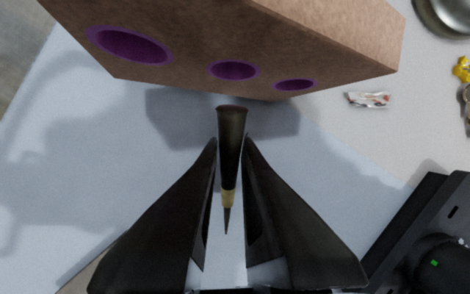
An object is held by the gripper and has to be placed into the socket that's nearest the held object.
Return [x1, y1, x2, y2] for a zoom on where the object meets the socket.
[130, 0, 390, 260]
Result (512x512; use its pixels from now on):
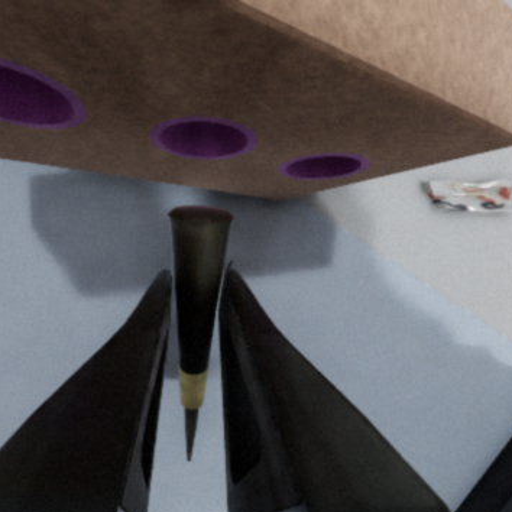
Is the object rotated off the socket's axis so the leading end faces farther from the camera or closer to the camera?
closer
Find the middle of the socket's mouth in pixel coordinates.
[203, 141]
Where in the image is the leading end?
[201, 207]
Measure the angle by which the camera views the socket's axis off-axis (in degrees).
70
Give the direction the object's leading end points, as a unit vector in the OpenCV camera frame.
[0.06, -0.91, -0.41]
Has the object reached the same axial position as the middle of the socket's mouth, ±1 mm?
no
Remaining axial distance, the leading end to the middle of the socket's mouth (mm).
17.6 mm
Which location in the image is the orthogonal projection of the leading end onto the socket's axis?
[201, 208]
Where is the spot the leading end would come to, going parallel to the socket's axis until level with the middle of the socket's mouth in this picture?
[203, 140]
